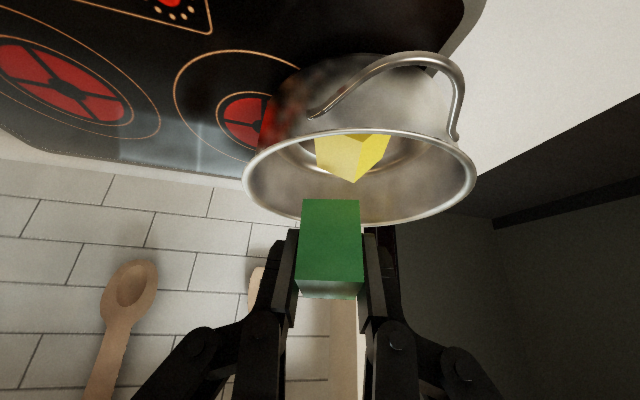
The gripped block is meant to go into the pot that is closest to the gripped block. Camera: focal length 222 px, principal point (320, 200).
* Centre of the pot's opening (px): (351, 199)
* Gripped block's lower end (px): (330, 218)
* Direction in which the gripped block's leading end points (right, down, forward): [0.05, -0.83, 0.55]
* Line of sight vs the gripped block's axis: 61 degrees
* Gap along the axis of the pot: 13.4 mm
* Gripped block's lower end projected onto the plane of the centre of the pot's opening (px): (331, 195)
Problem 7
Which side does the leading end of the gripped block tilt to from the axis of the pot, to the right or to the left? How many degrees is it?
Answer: Left, 1 degree
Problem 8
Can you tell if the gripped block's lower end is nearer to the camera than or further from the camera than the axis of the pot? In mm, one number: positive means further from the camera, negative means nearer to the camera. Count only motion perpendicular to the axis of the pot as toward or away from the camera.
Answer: -5.5
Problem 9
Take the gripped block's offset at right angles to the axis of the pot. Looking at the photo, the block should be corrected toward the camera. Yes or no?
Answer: No
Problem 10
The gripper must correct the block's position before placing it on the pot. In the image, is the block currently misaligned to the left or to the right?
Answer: To the left
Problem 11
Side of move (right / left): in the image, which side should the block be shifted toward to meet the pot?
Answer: Right
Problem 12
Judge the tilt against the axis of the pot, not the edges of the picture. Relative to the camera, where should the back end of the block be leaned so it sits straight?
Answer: Away from the camera
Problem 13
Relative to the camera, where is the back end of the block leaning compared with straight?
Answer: Toward the camera
